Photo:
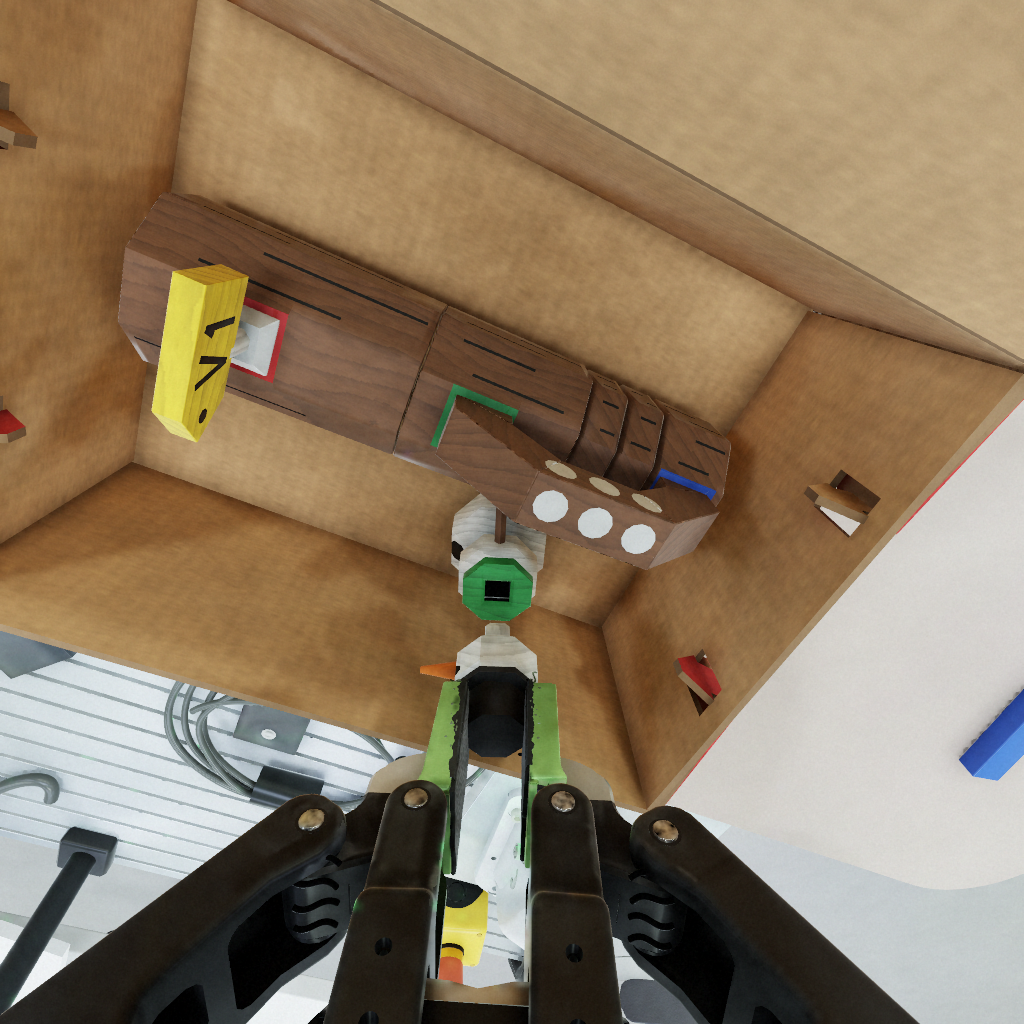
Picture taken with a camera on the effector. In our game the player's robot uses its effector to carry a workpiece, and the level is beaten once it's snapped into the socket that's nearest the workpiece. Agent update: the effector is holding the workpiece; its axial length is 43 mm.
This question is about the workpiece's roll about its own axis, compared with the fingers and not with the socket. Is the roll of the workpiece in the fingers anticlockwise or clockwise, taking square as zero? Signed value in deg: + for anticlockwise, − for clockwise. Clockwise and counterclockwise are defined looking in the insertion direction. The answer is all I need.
-1
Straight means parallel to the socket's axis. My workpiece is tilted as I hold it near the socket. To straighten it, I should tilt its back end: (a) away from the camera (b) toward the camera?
b
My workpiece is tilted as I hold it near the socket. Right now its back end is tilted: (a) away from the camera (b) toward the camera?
a
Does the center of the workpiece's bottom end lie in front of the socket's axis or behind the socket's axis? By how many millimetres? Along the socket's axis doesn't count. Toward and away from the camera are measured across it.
Behind, 2.5 mm
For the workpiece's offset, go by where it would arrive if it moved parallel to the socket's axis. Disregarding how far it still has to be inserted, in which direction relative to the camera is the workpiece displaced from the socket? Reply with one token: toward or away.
away
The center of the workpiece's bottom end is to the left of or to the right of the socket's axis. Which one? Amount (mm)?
Right, 0.2 mm
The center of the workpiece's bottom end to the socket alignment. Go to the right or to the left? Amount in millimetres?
Left, 0.2 mm
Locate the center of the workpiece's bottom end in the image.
(497, 629)
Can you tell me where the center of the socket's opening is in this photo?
(497, 593)
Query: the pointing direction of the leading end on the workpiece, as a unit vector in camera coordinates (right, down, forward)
[-0.01, -0.49, 0.87]
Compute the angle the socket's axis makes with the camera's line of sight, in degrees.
36 deg
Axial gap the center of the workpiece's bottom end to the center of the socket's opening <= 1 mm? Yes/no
No
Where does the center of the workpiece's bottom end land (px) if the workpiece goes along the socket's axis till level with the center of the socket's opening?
(497, 598)
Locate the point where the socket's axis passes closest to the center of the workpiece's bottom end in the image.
(496, 623)
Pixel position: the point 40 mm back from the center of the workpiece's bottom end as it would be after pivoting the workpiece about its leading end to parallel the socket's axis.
(495, 724)
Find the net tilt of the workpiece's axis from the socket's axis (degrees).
2 deg
